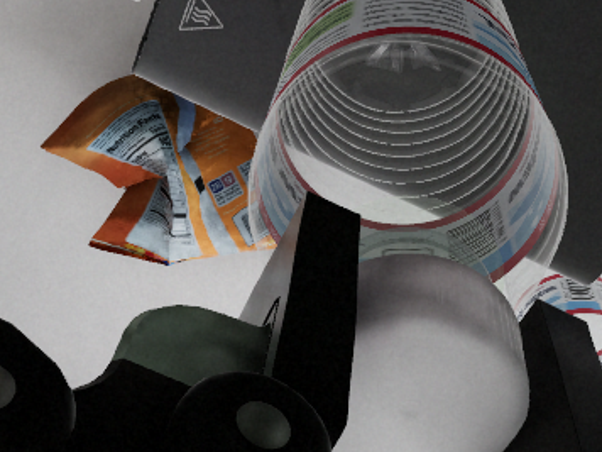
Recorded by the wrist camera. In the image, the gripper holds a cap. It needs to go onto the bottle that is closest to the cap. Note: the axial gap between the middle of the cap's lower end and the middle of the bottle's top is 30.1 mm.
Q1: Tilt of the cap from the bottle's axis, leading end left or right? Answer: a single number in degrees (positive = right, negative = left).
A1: 0
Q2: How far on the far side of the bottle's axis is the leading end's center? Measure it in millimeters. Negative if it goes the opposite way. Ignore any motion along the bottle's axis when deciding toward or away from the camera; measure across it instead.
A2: -14.5
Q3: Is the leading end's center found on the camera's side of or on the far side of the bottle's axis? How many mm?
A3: camera's side, 14.5 mm
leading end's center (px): [408, 349]
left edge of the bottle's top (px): [320, 307]
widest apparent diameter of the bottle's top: 175 px
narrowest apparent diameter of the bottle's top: 141 px
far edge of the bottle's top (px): [407, 375]
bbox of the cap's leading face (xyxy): [297, 253, 521, 432]
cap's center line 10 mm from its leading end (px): [409, 403]
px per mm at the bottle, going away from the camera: 5.1
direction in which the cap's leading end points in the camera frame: [0.05, -0.54, 0.84]
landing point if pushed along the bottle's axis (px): [407, 228]
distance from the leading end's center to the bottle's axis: 14.5 mm
